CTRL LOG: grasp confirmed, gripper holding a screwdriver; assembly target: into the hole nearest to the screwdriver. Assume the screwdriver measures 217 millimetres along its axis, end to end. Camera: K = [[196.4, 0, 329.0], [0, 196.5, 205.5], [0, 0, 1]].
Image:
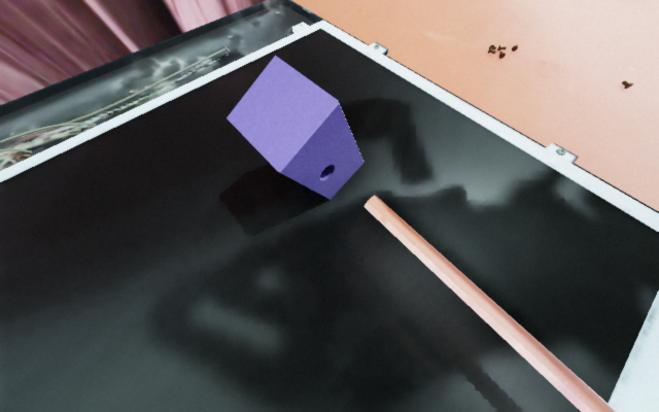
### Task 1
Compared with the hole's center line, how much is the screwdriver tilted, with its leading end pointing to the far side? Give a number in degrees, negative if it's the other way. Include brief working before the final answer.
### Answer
If it were straight, the screwdriver would be seen about 79° from end-on
It's seen about 78° from end-on
Its back end leans 79 - 78 = 1° to the near side, so its leading end points to the far side
Answer: 1
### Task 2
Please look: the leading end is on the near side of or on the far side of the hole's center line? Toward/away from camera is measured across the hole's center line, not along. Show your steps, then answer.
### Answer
Leading end at (369, 200), hole at (327, 172)
Gap along the axis ≈ 19.3 mm
Pushed straight in, it lands at (334, 169)
Its miss has a component of 3.1 px to the far side
Scale that way ≈ 1.07 px/mm
Offset = 3.1 / 1.07 = 2.9 mm
Answer: Far side
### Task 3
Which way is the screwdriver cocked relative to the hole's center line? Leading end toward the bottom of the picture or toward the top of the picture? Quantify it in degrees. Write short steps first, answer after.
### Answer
Leading end at (369, 200)
50 mm back along its center line: (494, 316)
If it were straight, that would be at (495, 313)
The difference has a component of 3.0 px toward the bottom of the picture
At about 3.5 px/mm, that's 3.0 / 3.5 = 0.9 mm
Its back end leans asin(0.9 / 50) = 1° that way, so its leading end points toward the top of the picture
Answer: 1° up
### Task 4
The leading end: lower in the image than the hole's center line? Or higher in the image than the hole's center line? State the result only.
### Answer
Higher
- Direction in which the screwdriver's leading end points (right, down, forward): [-0.66, -0.68, 0.34]
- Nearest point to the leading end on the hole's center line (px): (363, 205)
